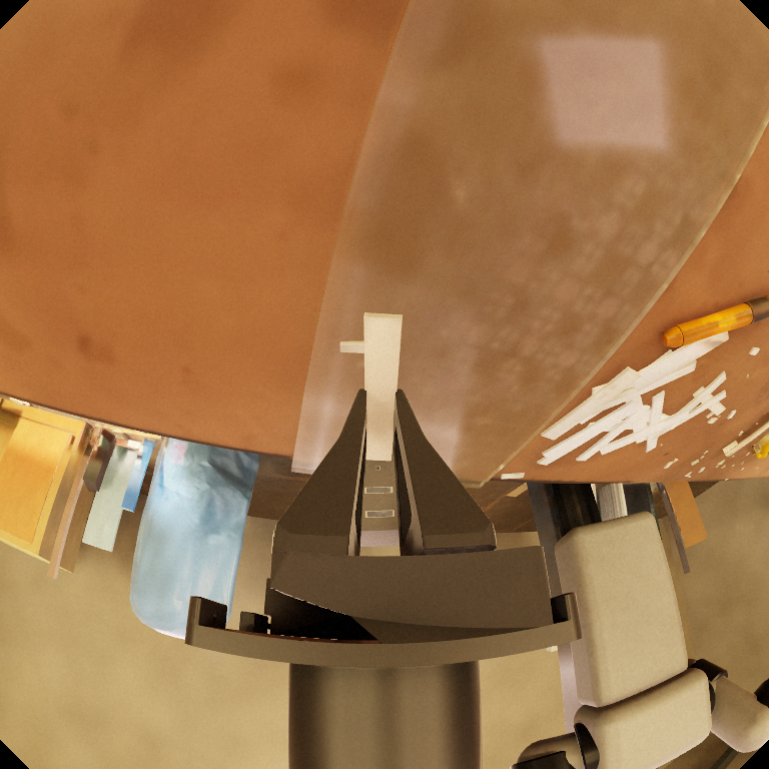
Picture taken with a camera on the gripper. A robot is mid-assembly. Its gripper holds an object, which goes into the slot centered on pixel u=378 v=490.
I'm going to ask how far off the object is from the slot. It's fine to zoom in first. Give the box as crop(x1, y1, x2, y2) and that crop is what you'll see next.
crop(300, 380, 440, 520)
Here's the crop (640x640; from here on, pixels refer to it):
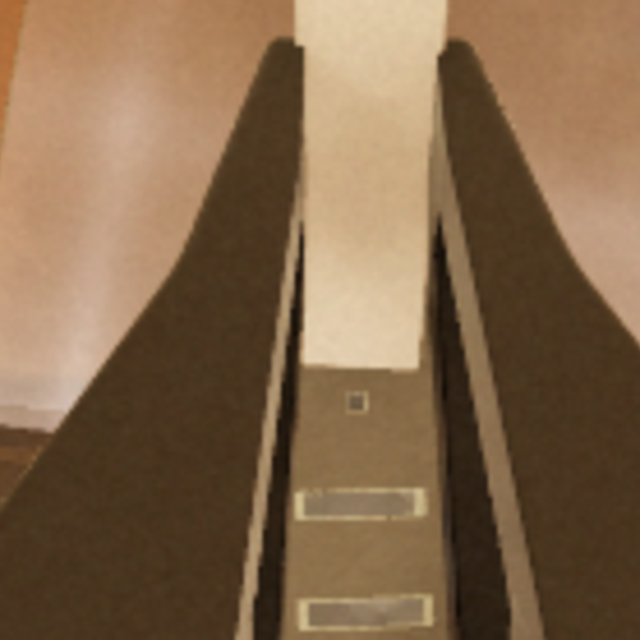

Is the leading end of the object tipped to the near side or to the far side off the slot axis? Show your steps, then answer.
If it were straight, the object would be seen about 29° from end-on
It's seen about 34° from end-on
Its tail end leans 34 - 29 = 5° to the far side, so its leading end points to the near side
So: Near side

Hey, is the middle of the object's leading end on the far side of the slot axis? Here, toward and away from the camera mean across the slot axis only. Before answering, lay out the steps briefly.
Leading end at x=360, y=359, slot at x=360, y=504
Gap along the axis ≈ 26.1 mm
Pushed straight in, it lands at x=361, y=460
Its miss has a component of 43.6 px to the far side
Scale that way ≈ 7.28 px/mm
Offset = 43.6 / 7.28 = 6.0 mm
So: Yes

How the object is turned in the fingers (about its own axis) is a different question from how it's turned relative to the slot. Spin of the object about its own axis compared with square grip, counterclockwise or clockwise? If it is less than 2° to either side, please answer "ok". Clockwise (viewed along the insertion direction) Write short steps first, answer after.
Across its leading end, its midline runs from x=302, y=355 to x=419, y=362
Square in the fingers, that would run from x=302, y=359 to x=419, y=358
So it's rolled about 4° clockwise
So: Clockwise

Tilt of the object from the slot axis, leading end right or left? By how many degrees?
0°
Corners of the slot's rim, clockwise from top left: x=303, y=493, x=416, y=489, x=417, y=514, x=304, y=518
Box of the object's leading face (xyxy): [301, 345, 419, 372]
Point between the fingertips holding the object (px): x=368, y=77
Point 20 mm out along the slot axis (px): x=360, y=431
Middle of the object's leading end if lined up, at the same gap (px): x=360, y=406
